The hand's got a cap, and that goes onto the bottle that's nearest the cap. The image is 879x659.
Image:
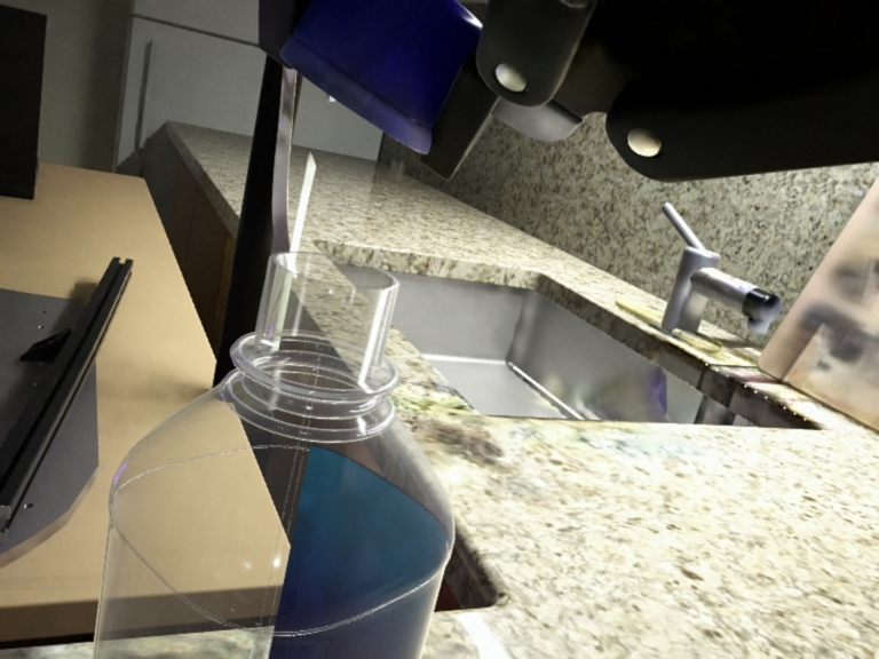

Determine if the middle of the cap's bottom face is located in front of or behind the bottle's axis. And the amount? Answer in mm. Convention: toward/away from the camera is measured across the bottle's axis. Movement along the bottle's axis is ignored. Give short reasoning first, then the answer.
Lower end at (355, 105), bottle at (335, 270)
Gap along the axis ≈ 30.6 mm
Pushed straight on, it lands at (323, 270)
Its miss has a component of 2.4 px toward the viewer
Scale that way ≈ 1.2 px/mm
Offset = 2.4 / 1.2 = 2.0 mm
Answer: In front, 2.0 mm
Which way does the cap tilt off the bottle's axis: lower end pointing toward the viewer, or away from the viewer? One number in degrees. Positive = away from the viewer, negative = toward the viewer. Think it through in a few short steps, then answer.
If it were straight, the cap would be seen about 89° from end-on
It's seen about 86° from end-on
Its upper end leans 89 - 86 = 3° toward the viewer, so its lower end points away from the viewer
Answer: 3
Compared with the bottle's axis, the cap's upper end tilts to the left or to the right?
Right
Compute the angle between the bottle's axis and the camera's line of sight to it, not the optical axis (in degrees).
77 degrees
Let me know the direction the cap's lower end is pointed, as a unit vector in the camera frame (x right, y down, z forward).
[-0.56, 0.80, 0.24]
